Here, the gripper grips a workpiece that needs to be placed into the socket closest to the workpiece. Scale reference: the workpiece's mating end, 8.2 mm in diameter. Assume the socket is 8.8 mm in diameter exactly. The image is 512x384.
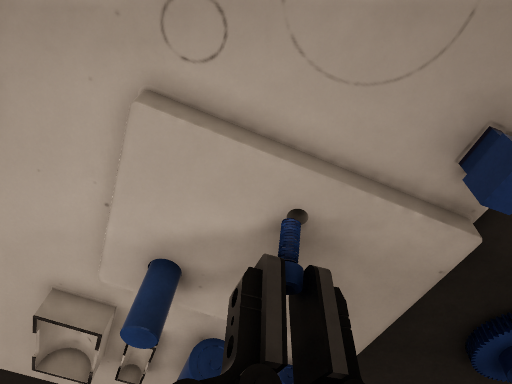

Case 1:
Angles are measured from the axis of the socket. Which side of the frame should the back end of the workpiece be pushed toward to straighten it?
Right
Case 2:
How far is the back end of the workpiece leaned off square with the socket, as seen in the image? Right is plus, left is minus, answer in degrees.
-5°
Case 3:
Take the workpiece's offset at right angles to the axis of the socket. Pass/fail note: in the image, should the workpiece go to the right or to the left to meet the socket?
To the right
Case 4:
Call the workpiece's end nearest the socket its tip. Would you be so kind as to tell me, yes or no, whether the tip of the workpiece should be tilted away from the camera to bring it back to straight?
Yes
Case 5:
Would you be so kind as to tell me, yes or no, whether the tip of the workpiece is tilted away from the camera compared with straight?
No
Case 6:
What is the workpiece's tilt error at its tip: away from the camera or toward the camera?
The tip is off by 17° toward the camera.
